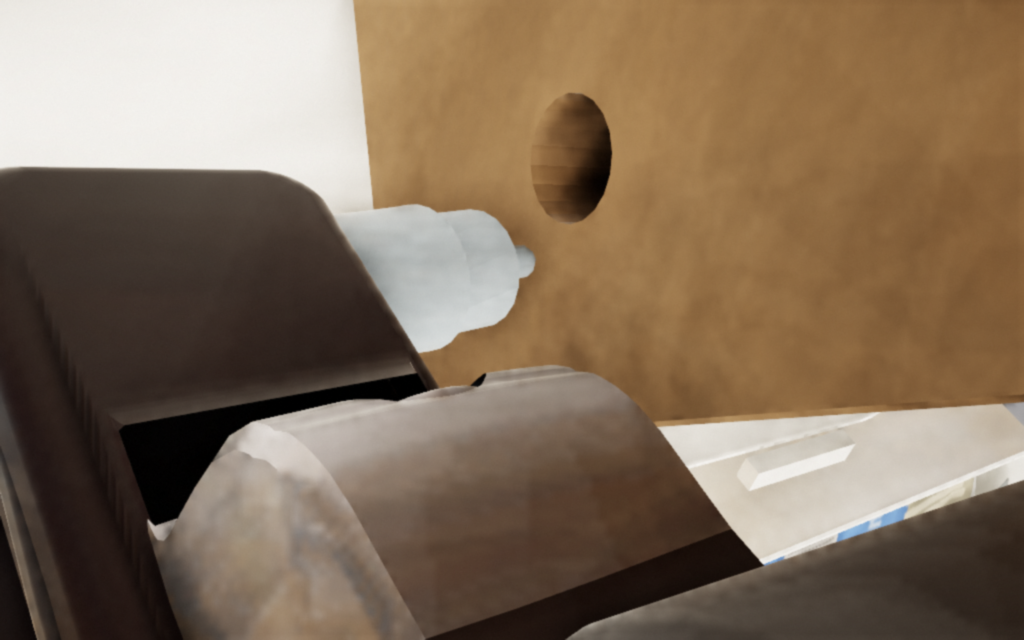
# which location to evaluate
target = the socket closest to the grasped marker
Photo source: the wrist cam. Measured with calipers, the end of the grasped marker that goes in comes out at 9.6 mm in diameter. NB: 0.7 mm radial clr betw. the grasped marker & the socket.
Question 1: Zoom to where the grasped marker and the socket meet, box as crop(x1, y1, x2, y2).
crop(170, 0, 740, 570)
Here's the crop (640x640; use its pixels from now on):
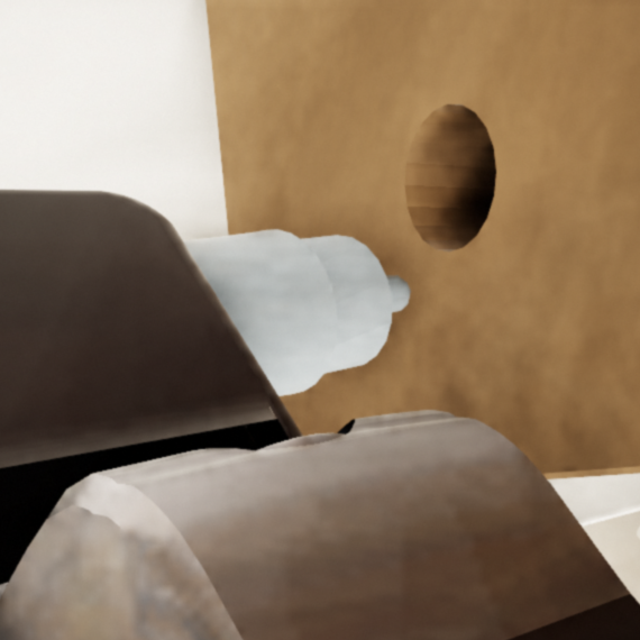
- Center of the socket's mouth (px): (448,178)
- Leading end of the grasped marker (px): (404,291)
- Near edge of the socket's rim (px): (496,176)
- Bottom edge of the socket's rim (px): (446,252)
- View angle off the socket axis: 52°
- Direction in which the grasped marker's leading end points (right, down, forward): [0.68, -0.15, 0.72]
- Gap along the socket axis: 2 mm
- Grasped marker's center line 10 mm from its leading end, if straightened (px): (292,292)
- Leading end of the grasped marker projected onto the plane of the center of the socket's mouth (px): (427,291)
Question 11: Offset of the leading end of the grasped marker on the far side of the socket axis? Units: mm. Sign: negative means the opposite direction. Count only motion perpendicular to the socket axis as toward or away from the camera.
2
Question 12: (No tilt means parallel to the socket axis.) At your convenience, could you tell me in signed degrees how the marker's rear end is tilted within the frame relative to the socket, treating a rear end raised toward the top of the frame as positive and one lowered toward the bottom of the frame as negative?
-5°
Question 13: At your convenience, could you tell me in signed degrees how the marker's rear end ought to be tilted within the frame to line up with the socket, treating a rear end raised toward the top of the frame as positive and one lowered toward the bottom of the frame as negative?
+5°
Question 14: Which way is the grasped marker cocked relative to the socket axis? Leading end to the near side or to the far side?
Far side
